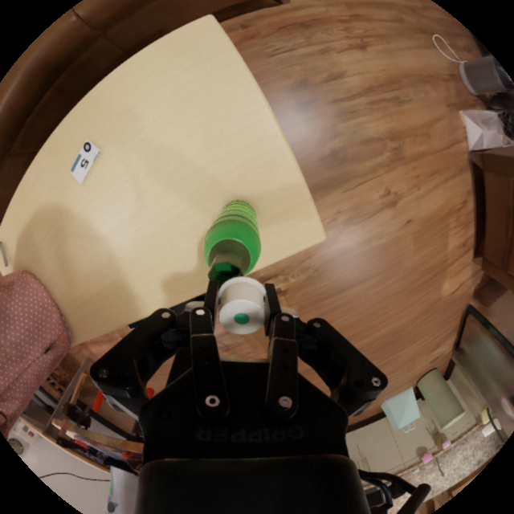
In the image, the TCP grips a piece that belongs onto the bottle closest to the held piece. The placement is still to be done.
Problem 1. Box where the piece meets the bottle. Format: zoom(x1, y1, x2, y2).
zoom(190, 220, 310, 340)
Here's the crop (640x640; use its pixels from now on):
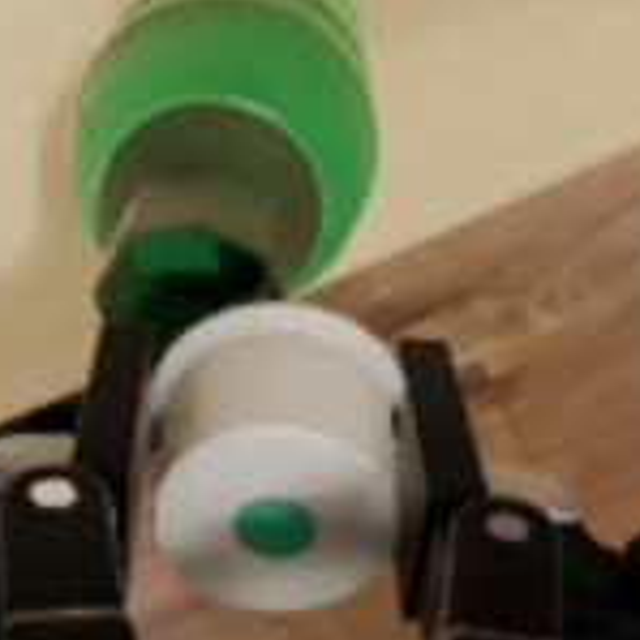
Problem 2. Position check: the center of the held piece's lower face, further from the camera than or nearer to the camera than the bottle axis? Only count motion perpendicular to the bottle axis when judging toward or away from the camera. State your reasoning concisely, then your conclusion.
Leading end at (279, 412), bottle at (189, 306)
Gap along the axis ≈ 18.1 mm
Pushed straight on, it lands at (283, 344)
Its miss has a component of 24.9 px further from the camera
Scale that way ≈ 5.81 px/mm
Offset = 24.9 / 5.81 = 4.3 mm
Answer: Further
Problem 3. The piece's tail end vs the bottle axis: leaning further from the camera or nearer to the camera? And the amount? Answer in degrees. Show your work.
Leading end at (279, 412)
20 mm back along its center line: (274, 509)
If it were straight, that would be at (274, 505)
The difference has a component of 4.3 px further from the camera
At about 6.33 px/mm, that's 4.3 / 6.33 = 0.7 mm
Its tail end leans asin(0.7 / 20) = 2° that way, so its leading end points nearer to the camera
Answer: Further, 2 degrees
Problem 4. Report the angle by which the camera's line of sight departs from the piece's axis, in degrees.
36 degrees
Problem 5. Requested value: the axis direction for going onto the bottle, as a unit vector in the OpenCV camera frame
[-0.03, -0.40, 0.92]
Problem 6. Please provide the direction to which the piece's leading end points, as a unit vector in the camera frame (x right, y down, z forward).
[-0.03, -0.43, 0.90]
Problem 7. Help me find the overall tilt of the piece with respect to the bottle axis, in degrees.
2 degrees
